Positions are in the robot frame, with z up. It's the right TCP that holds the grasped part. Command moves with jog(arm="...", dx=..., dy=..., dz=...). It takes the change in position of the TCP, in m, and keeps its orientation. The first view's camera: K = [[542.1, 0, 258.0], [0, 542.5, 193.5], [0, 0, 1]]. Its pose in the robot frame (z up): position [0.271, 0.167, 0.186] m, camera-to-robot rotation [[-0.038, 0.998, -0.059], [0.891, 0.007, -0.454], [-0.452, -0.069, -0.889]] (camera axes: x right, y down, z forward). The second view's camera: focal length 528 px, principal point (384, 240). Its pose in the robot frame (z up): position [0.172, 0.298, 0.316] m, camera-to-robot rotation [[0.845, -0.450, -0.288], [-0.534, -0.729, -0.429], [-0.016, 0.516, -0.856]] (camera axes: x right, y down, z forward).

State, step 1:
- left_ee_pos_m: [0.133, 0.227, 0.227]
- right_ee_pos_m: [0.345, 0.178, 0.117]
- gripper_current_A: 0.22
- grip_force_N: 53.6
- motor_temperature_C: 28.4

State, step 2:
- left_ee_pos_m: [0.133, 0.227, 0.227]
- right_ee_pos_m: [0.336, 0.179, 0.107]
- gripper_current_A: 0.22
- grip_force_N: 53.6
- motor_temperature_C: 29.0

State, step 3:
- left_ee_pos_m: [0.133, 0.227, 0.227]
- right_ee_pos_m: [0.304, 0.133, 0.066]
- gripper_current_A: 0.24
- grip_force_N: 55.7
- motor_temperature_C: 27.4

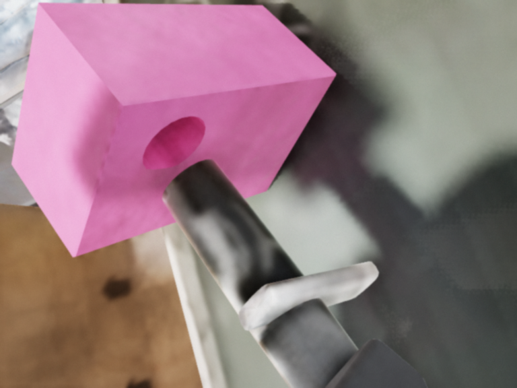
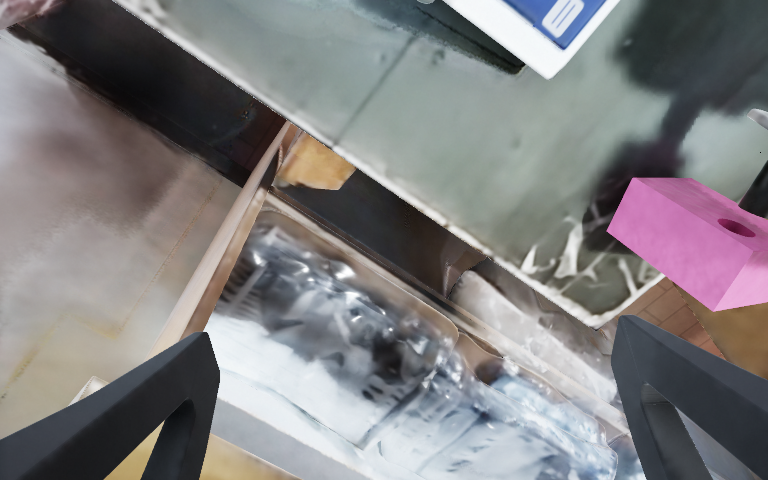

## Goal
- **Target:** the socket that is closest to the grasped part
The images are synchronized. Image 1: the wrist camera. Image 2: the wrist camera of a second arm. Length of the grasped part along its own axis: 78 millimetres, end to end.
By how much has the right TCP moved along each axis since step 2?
[-0.032, -0.046, -0.041]

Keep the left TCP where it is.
jog(arm="left", dx=0.000, dy=0.000, dz=0.000)

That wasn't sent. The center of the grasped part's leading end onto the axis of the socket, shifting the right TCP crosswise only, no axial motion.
jog(arm="right", dx=-0.002, dy=0.002, dz=-0.002)
